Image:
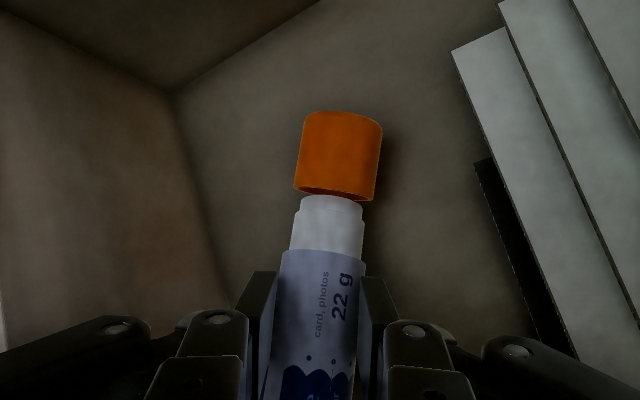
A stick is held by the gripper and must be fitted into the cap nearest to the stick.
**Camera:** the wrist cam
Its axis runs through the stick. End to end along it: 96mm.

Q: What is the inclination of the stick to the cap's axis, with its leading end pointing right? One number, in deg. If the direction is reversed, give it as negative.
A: -1
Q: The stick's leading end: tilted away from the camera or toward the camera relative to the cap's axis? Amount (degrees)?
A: away, 15°
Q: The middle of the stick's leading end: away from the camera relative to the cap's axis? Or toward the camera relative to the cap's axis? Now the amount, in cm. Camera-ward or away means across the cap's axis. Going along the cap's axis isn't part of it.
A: Unclear from this view: somewhere between 0.40 cm toward and 1.00 cm away. A closer look or another angle would help.
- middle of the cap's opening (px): (332, 194)
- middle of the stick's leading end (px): (331, 206)
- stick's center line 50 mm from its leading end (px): (309, 365)
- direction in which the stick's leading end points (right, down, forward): [0.14, -0.93, 0.34]
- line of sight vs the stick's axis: 71°
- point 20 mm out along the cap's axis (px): (323, 253)
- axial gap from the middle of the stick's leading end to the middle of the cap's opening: 0.41 cm
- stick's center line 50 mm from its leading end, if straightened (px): (307, 358)
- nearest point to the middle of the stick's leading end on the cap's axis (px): (330, 206)
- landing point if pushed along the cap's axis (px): (333, 194)
